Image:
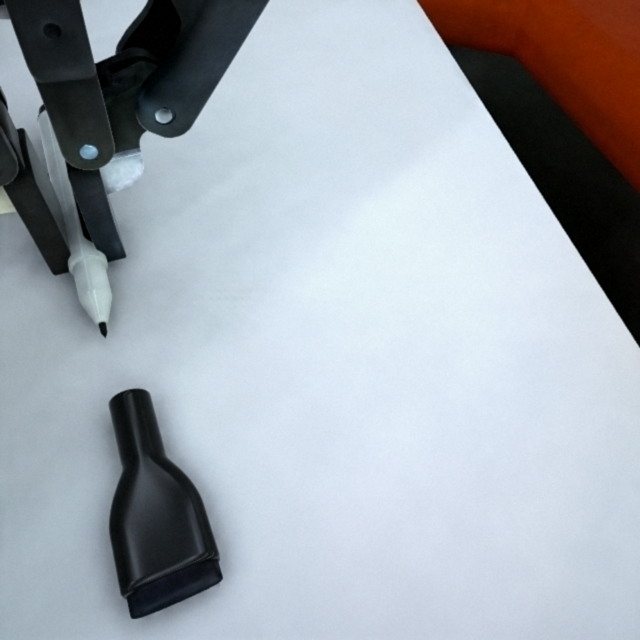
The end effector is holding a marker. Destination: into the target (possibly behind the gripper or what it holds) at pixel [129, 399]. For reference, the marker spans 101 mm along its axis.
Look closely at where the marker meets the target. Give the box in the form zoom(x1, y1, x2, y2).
zoom(40, 240, 240, 440)
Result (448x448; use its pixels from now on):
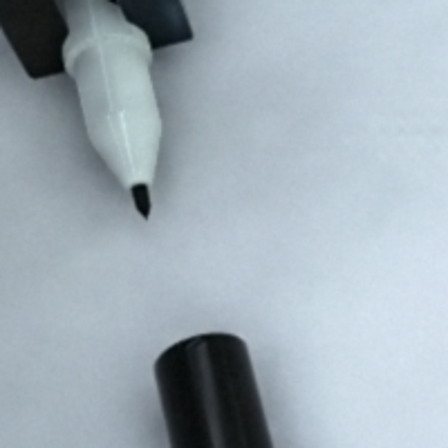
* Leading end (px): [146, 220]
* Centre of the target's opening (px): [200, 356]
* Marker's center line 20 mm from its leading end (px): [117, 95]
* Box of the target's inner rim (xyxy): [159, 334, 240, 377]
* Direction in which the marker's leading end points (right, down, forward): [0.39, 0.80, -0.46]
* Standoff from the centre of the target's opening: 22 mm
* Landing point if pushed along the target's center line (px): [182, 375]
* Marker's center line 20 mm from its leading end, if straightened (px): [119, 100]
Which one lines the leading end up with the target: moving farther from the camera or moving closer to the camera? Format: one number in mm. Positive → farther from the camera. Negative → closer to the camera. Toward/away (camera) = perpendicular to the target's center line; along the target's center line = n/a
-3
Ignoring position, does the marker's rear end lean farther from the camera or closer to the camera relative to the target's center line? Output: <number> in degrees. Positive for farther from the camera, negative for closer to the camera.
-3
